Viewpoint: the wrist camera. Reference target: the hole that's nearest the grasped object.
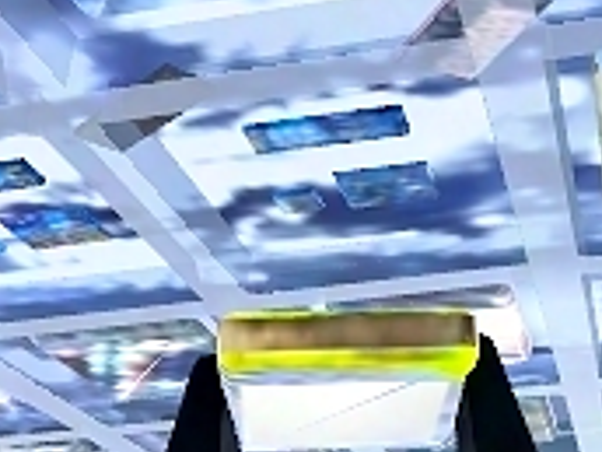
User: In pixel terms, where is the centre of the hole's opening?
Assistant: [341, 203]
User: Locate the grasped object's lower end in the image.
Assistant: [344, 363]
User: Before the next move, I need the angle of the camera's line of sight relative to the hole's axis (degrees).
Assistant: 64 deg
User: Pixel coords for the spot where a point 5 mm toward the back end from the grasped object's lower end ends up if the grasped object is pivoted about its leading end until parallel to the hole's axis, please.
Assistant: [345, 406]
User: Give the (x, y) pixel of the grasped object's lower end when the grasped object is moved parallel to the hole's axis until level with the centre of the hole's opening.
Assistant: [340, 234]
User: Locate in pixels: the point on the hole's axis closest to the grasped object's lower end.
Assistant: [344, 338]
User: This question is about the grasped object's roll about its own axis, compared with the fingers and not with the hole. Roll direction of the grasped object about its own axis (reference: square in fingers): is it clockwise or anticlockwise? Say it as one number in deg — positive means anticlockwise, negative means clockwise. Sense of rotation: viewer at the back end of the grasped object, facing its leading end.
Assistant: -3
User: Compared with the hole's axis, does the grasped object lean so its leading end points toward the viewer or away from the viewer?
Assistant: away
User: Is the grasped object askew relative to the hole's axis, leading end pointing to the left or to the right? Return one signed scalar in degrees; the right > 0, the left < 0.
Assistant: -1
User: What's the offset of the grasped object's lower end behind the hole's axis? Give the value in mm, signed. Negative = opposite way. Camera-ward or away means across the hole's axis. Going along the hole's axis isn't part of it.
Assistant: 8
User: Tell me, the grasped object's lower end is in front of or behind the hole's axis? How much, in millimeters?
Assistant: behind, 8 mm
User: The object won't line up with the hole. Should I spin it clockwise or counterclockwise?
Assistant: Spin it 15° counterclockwise.
